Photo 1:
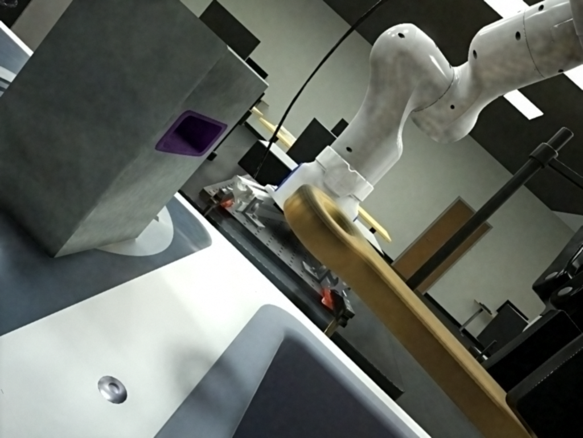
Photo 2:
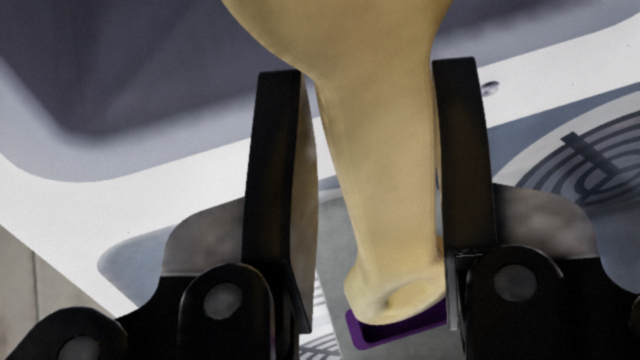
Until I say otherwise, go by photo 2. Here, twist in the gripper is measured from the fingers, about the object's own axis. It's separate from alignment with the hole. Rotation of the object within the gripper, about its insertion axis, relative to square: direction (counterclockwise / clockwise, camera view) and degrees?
counterclockwise, 21°
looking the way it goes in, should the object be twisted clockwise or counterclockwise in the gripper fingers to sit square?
clockwise
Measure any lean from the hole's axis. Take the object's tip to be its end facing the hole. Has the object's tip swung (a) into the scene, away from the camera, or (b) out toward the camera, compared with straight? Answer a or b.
b
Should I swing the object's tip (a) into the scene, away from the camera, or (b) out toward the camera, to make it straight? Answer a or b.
a
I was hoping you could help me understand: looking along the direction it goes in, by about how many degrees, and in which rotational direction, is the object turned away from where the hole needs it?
6° counterclockwise
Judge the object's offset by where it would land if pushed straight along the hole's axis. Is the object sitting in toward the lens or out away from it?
in
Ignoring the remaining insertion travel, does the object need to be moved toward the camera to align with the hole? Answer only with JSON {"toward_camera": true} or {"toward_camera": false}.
{"toward_camera": false}
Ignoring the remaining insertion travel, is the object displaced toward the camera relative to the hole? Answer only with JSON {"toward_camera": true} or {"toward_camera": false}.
{"toward_camera": true}
